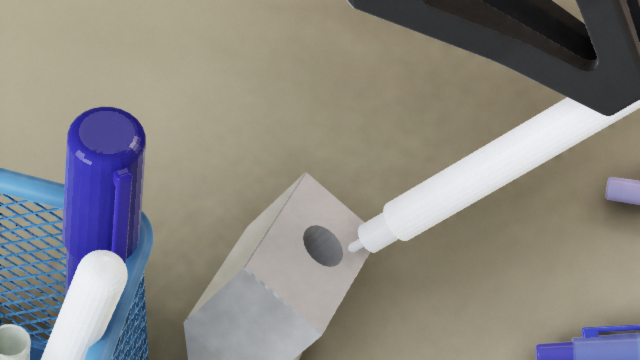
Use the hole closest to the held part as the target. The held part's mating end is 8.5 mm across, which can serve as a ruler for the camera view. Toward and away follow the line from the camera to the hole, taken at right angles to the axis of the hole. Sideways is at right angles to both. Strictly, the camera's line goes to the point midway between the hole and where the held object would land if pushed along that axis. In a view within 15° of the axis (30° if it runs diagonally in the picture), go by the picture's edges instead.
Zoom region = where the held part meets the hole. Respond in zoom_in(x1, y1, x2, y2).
zoom_in(260, 130, 440, 310)
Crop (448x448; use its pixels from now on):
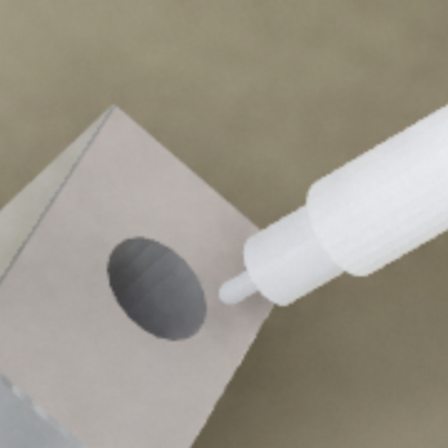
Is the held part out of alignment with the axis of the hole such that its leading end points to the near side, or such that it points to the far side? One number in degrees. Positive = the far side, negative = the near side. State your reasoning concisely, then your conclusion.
If it were straight, the held part would be seen about 49° from end-on
It's seen about 59° from end-on
Its tail end leans 59 - 49 = 10° to the far side, so its leading end points to the near side
So: -10
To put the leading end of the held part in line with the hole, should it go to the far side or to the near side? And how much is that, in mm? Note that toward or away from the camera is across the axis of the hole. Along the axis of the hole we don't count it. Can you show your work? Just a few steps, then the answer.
Leading end at (221,298), hole at (157,288)
Gap along the axis ≈ 2.0 mm
Pushed straight in, it lands at (211,306)
Its miss has a component of 28.8 px to the far side
Scale that way ≈ 5.94 px/mm
Offset = 28.8 / 5.94 = 4.8 mm
So: 4.8 mm to the near side
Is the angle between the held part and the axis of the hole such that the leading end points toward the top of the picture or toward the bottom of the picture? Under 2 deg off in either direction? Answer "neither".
Up
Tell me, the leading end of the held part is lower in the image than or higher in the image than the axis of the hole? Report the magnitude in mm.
5.6 mm lower
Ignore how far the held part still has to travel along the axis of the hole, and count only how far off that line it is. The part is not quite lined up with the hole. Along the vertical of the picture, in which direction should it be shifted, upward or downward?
Upward
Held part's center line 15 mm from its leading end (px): (321,240)
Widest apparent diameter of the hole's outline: 119 px
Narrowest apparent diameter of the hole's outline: 79 px
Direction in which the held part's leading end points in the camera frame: [-0.74, 0.45, 0.51]
